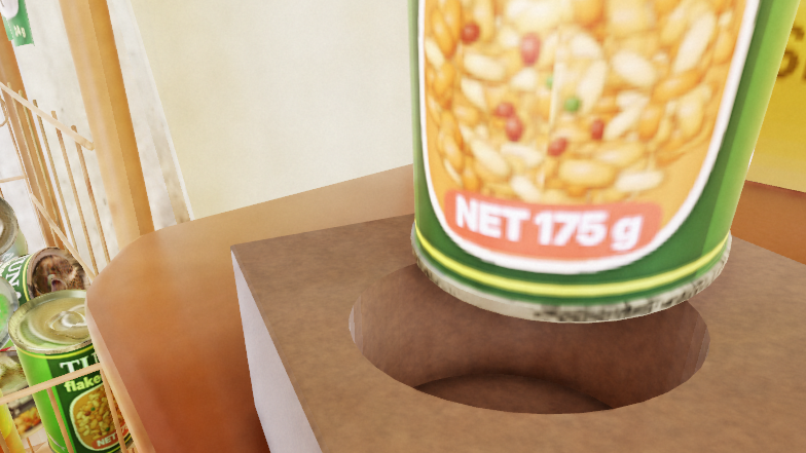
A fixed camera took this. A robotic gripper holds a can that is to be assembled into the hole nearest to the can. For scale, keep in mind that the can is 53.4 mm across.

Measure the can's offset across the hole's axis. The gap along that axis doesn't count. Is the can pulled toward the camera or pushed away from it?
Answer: pushed

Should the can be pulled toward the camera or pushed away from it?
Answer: pulled

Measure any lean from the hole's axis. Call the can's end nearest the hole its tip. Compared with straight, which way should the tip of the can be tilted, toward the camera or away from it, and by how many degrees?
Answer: Toward the camera, 9°
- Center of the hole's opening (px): [516, 314]
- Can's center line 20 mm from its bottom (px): [571, 130]
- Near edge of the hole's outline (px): [500, 411]
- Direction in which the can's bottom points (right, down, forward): [0.15, 0.76, 0.63]
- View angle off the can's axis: 60 degrees
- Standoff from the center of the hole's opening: 4.6 mm
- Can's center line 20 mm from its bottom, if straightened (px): [572, 125]
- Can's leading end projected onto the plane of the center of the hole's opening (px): [555, 261]
